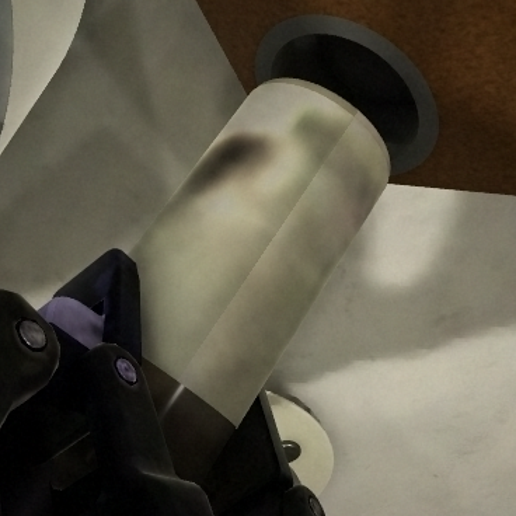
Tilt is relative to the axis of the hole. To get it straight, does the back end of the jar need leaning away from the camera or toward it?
Toward the camera
